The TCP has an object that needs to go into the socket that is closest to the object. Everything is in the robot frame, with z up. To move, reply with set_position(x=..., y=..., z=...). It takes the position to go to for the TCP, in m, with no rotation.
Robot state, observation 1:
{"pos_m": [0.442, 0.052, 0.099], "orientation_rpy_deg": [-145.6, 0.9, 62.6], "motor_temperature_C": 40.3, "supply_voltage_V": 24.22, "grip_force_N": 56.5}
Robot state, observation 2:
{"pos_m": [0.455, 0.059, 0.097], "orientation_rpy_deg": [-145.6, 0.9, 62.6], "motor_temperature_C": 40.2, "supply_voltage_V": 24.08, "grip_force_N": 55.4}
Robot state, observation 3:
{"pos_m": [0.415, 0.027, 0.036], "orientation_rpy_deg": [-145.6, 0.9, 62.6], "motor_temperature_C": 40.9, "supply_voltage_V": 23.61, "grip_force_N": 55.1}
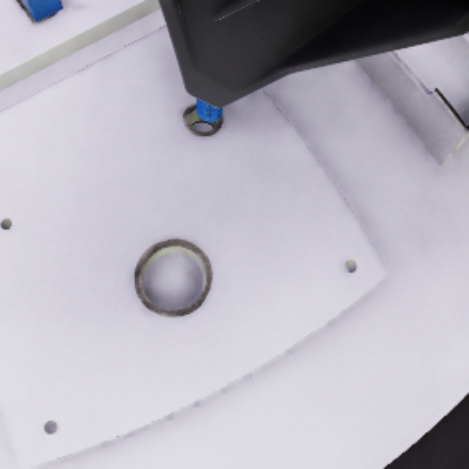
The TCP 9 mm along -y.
set_position(x=0.415, y=0.018, z=0.036)
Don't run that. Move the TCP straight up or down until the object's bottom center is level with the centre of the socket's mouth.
set_position(x=0.415, y=0.027, z=0.032)
